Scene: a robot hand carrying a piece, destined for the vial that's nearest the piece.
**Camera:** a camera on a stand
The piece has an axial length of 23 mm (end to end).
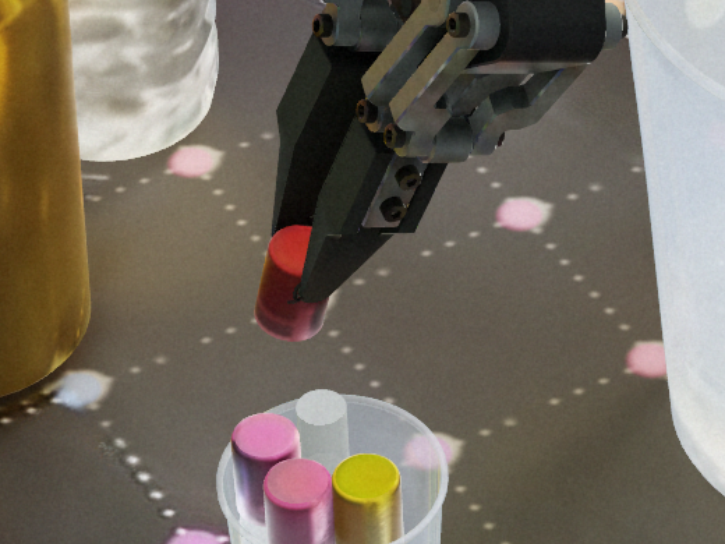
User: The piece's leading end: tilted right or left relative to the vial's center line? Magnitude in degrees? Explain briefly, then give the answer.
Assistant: Leading end at (288, 315)
20 mm back along its center line: (301, 258)
If it were straight, that would be at (284, 253)
The difference has a component of 16.6 px right
At about 4.25 px/mm, that's 16.6 / 4.25 = 3.9 mm
Its tail end leans asin(3.9 / 20) = 11° that way, so its leading end points left
=> left, 11°

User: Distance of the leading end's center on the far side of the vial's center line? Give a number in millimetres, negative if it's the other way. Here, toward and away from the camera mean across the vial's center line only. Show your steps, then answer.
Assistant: Leading end at (288, 315), vial at (321, 407)
Gap along the axis ≈ 33.5 mm
Pushed straight on, it lands at (295, 414)
Its miss has a component of 5.6 px toward the camera
Scale that way ≈ 2.87 px/mm
Offset = 5.6 / 2.87 = 2.0 mm
=> -2.0

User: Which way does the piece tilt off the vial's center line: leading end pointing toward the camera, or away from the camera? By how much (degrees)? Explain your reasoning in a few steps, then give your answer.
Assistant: If it were straight, the piece would be seen about 47° from end-on
It's seen about 43° from end-on
Its tail end leans 47 - 43 = 4° toward the camera, so its leading end points away from the camera
=> away, 4°

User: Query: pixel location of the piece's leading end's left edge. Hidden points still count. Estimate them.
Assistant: (254, 313)

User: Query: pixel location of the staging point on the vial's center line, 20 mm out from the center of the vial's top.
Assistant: (317, 348)
